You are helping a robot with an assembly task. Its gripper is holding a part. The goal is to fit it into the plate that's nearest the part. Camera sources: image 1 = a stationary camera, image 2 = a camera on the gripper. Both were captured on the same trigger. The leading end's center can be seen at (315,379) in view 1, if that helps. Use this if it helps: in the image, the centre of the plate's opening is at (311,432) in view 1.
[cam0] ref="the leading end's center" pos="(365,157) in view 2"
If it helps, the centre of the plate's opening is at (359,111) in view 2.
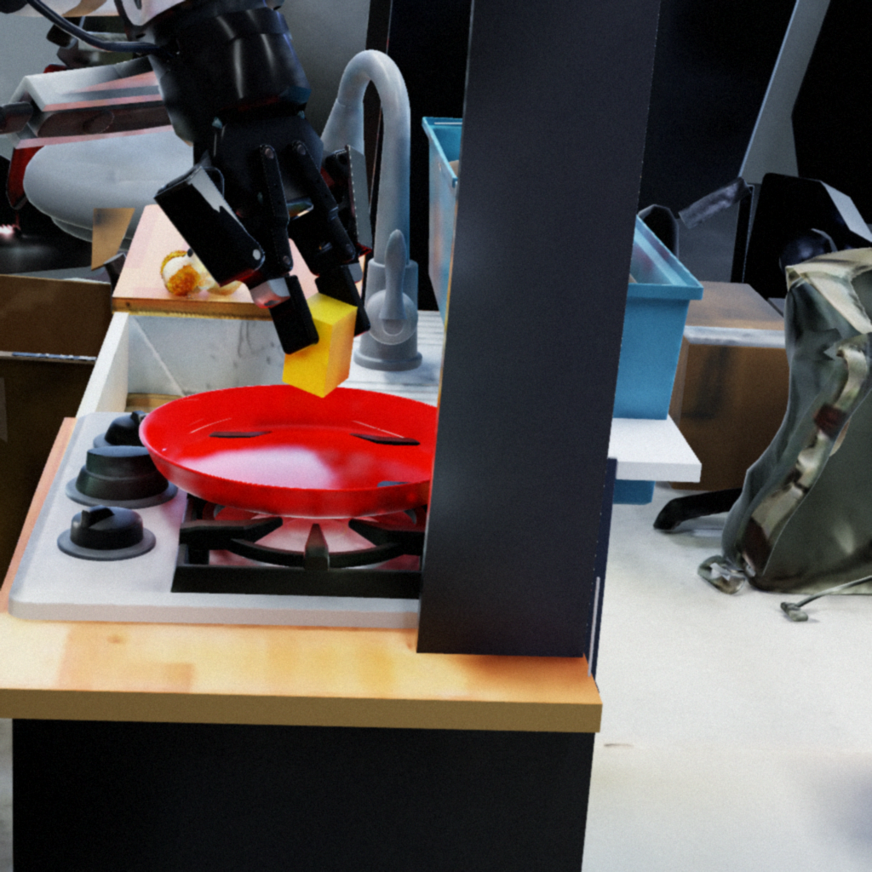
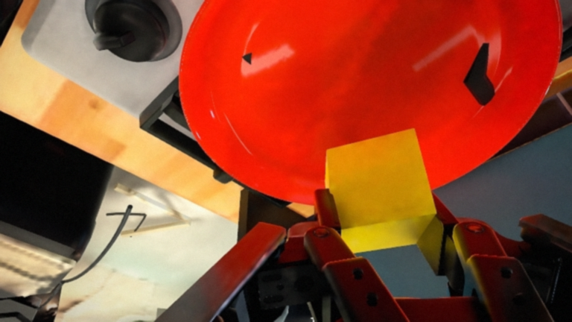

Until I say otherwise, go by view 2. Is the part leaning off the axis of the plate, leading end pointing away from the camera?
no
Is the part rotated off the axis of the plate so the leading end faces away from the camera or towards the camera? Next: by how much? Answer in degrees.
5.3° towards
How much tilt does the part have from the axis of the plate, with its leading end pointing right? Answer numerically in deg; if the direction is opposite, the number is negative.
1.2
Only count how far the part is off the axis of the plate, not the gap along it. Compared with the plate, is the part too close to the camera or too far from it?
Too far
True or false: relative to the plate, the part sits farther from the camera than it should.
True
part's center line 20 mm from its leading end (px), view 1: (320,344)
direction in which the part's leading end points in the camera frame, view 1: [-0.14, 0.93, 0.35]
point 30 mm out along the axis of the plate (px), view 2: (367,154)
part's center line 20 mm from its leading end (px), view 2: (371,194)
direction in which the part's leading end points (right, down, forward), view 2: [-0.01, -0.82, 0.57]
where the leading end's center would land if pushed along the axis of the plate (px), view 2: (357,113)
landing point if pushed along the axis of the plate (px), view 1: (313,433)
